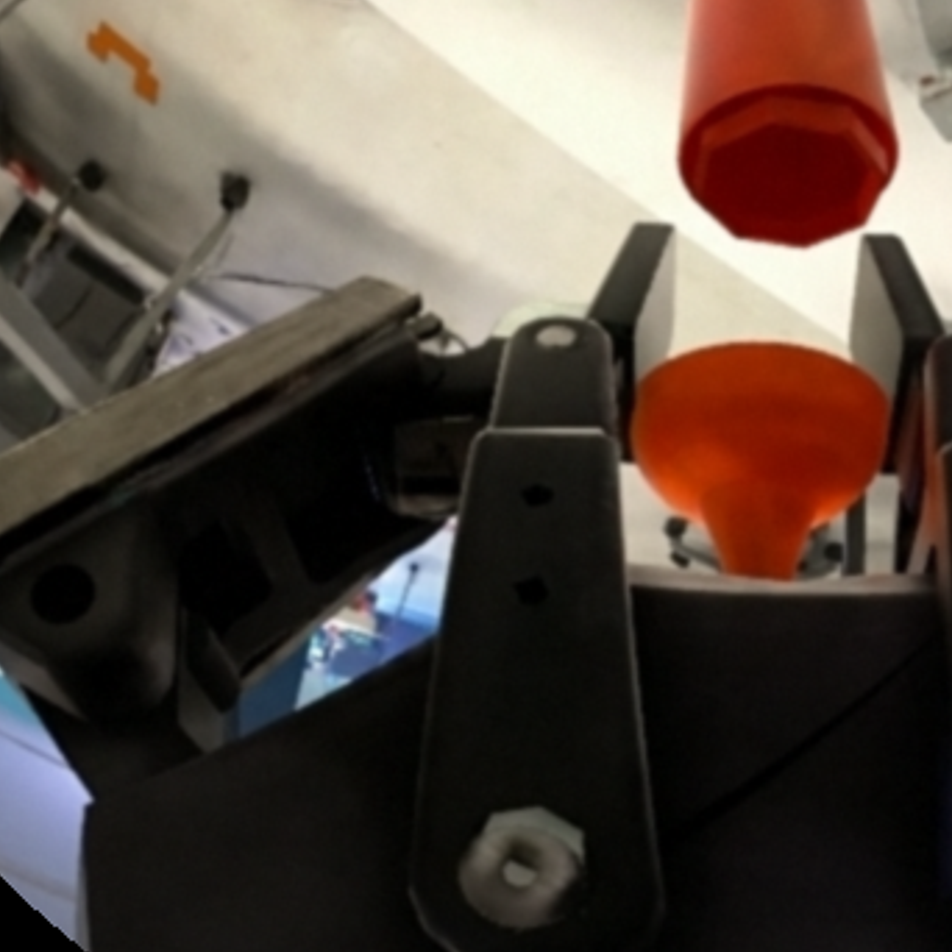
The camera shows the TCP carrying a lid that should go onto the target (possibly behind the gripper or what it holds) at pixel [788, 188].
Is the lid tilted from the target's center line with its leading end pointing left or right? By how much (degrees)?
0.8 degrees left

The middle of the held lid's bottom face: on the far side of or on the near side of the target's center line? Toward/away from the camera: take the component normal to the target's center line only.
far side

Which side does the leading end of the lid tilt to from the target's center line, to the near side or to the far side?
far side

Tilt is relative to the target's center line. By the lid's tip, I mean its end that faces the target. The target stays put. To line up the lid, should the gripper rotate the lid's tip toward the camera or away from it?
Rotate the tip 13.0° toward the camera.

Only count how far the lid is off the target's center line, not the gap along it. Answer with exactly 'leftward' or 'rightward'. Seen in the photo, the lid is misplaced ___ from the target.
leftward
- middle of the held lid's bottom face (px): (759, 425)
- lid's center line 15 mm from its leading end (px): (754, 521)
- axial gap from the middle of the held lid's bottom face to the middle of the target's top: 32.9 mm
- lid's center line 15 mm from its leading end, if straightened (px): (752, 531)
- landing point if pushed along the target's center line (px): (769, 236)
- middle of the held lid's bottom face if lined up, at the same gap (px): (780, 388)
